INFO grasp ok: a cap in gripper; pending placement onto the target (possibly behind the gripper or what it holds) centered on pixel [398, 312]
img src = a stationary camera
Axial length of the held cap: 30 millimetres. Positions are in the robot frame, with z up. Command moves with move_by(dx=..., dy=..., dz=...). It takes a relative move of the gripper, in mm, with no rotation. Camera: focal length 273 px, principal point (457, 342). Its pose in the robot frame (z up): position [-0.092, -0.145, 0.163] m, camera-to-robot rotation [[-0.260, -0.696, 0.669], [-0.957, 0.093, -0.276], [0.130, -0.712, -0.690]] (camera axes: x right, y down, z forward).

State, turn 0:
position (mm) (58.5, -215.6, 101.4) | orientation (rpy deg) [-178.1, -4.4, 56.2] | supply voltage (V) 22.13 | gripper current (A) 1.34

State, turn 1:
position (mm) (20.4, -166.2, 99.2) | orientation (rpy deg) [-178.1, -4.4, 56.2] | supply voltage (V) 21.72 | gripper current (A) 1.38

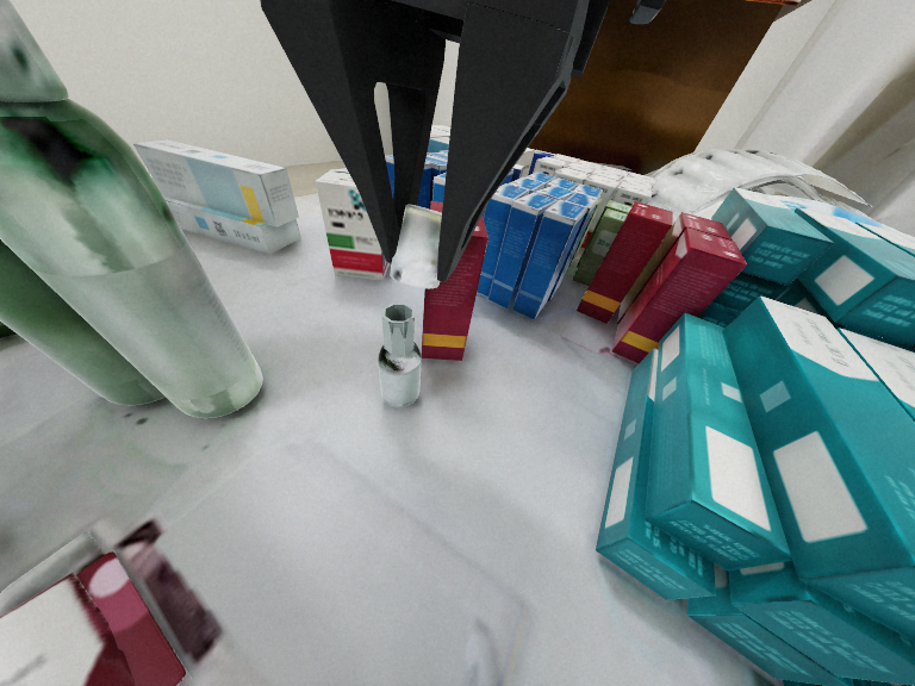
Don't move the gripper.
move_by(dx=0.0, dy=0.0, dz=0.0)

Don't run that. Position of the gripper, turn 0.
(58.5, -215.6, 101.4)

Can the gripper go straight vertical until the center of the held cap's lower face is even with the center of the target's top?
move_by(dx=0.0, dy=0.0, dz=-22.3)
